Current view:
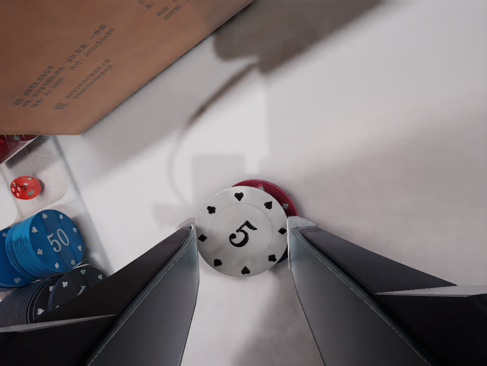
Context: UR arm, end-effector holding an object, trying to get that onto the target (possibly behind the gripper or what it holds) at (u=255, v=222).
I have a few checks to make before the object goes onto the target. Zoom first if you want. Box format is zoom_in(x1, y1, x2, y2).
zoom_in(180, 160, 350, 330)
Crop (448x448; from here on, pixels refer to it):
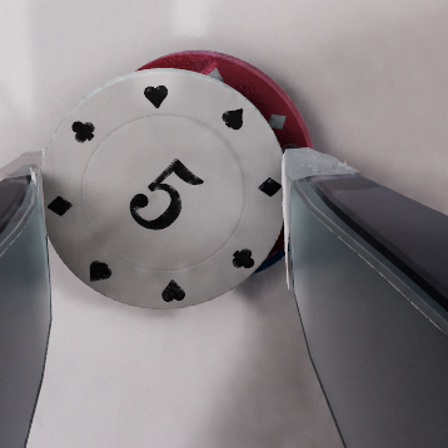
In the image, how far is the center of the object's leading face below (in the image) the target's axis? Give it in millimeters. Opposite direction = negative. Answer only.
0.7
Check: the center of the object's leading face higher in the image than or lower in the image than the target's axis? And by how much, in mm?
0.7 mm lower
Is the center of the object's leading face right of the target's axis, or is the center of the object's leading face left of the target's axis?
left
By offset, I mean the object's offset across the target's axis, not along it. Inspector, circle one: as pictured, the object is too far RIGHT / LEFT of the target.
Left
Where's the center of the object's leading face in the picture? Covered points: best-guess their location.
[163, 188]
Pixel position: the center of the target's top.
[198, 165]
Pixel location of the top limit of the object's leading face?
[163, 67]
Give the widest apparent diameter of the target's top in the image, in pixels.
231
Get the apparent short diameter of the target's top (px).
202
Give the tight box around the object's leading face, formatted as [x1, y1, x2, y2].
[41, 67, 285, 300]
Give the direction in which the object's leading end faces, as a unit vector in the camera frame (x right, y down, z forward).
[-0.02, -0.18, 0.98]
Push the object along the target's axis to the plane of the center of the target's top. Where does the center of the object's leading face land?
[185, 167]
